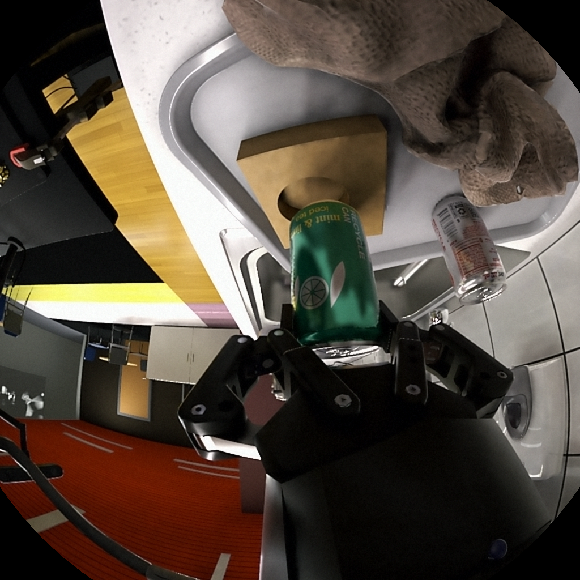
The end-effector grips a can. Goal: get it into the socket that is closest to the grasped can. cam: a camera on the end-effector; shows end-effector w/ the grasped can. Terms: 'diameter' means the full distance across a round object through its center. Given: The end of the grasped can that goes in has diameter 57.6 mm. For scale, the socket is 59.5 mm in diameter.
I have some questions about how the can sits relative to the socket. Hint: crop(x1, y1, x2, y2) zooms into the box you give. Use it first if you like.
crop(200, 140, 450, 390)
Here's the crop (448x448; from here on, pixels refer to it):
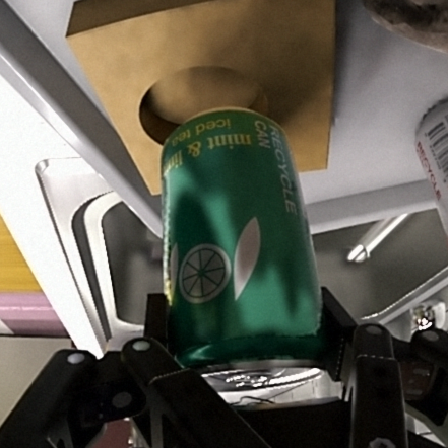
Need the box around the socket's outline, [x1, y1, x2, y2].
[138, 65, 267, 154]
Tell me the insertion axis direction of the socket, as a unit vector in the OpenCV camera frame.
[-0.02, -0.92, 0.40]
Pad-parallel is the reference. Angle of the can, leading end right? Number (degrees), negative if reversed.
0
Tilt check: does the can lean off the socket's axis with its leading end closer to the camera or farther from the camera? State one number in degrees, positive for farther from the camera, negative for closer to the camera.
0
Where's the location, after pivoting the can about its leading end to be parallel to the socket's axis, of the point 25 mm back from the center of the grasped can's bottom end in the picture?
(229, 187)
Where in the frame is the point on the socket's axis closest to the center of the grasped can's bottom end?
(206, 137)
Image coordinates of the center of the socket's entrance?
(203, 114)
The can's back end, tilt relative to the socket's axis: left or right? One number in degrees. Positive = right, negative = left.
0
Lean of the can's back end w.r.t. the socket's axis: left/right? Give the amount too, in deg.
0°
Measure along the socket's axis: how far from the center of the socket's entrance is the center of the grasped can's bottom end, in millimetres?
14 mm
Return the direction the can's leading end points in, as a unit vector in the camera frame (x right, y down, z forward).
[-0.03, -0.92, 0.40]
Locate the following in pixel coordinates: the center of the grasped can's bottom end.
(224, 141)
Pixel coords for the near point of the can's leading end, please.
(220, 105)
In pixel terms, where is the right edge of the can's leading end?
(276, 137)
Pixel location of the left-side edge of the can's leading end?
(172, 147)
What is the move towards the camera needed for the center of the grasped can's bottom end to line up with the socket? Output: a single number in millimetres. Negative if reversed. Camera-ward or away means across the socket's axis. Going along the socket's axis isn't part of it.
4
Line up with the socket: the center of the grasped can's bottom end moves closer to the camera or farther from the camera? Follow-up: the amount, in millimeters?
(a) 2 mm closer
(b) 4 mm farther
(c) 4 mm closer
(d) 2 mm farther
c
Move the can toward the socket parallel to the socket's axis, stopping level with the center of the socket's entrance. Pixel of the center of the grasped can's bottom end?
(221, 119)
